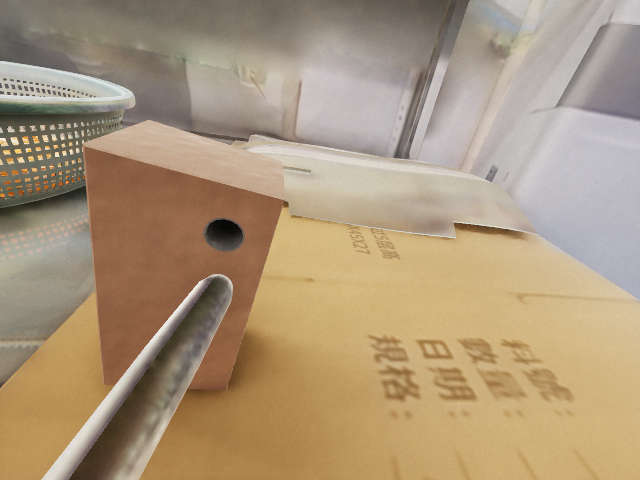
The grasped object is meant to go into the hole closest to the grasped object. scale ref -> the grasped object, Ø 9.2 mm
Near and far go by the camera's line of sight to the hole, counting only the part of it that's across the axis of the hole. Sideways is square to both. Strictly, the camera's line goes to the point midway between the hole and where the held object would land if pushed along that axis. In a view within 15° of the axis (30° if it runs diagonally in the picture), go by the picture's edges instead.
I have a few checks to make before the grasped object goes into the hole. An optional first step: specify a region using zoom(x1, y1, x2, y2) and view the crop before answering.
zoom(80, 140, 350, 410)
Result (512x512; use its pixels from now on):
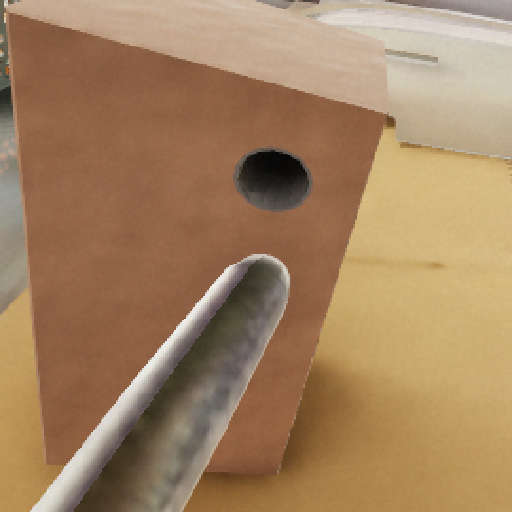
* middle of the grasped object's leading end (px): (267, 270)
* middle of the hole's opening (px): (273, 180)
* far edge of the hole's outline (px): (266, 208)
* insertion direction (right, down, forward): [-0.14, -0.53, 0.84]
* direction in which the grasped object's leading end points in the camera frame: [0.09, -0.50, 0.86]
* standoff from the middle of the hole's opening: 21.2 mm
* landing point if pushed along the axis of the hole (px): (291, 182)
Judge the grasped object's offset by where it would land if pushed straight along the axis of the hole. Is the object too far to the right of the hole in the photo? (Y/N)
Y
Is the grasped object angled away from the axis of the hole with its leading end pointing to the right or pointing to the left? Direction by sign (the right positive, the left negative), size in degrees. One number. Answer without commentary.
+13
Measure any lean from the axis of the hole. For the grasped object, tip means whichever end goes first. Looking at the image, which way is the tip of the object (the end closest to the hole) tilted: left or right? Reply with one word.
right
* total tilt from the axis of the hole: 13°
